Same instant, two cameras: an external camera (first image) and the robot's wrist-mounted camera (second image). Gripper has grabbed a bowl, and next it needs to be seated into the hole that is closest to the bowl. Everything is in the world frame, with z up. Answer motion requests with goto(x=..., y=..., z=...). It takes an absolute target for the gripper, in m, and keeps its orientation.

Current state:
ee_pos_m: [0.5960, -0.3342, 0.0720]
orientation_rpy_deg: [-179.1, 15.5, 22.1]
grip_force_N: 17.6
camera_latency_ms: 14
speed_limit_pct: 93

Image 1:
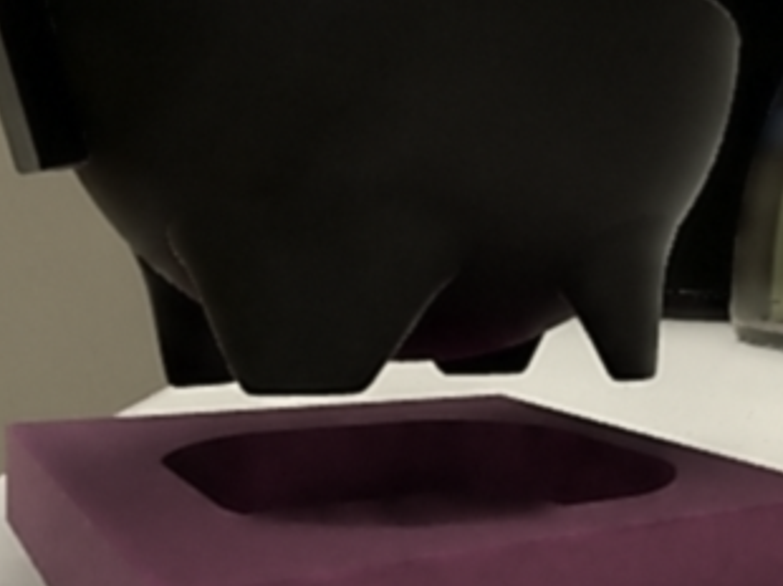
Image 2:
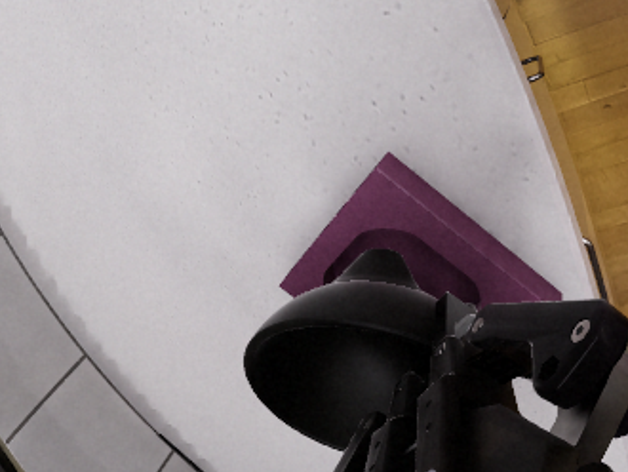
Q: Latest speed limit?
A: 93%

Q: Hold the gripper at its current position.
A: goto(x=0.5960, y=-0.3342, z=0.0720)
